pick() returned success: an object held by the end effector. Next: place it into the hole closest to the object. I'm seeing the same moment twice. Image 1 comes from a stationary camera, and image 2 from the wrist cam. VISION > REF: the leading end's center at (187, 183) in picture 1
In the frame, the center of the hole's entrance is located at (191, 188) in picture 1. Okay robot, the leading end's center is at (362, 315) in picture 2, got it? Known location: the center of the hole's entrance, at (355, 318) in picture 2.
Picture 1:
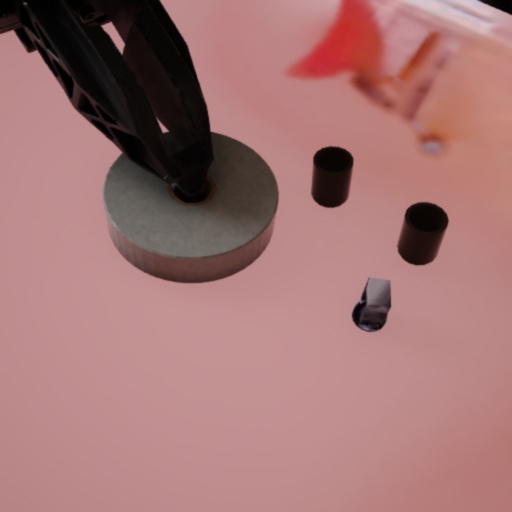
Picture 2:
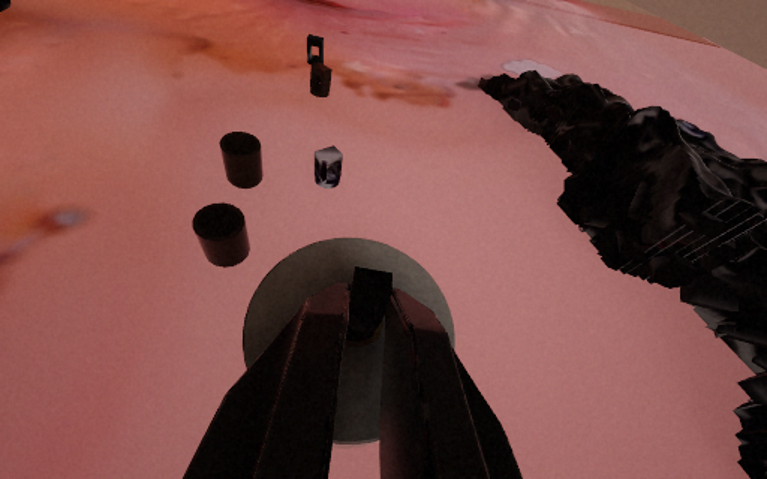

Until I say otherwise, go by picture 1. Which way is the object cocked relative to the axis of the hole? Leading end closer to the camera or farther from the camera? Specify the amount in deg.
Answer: farther, 9 degrees
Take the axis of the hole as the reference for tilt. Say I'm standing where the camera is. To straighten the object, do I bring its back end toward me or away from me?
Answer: Away
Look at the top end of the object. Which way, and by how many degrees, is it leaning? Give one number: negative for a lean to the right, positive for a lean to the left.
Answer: -6°
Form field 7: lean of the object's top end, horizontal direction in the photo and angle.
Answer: Right, 6°
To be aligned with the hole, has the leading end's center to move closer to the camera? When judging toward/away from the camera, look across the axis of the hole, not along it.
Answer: no
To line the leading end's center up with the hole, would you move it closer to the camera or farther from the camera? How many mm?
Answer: farther, 0.8 mm
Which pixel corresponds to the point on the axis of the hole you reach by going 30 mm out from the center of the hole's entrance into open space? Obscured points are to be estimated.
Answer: (191, 122)
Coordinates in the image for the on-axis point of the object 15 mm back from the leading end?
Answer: (191, 157)
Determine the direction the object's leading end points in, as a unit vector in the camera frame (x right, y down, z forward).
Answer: [-0.19, 0.46, 0.87]
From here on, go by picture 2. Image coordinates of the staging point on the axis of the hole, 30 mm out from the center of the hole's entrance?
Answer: (371, 263)
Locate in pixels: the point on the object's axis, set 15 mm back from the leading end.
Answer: (372, 282)
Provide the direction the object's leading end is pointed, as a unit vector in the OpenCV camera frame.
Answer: [-0.21, 0.74, 0.64]
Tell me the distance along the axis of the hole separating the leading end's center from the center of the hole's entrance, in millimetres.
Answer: 3.3 mm
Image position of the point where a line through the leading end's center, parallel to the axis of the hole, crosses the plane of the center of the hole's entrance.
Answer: (361, 320)
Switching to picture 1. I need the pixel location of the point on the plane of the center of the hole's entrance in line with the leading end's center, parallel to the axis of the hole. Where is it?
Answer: (187, 189)
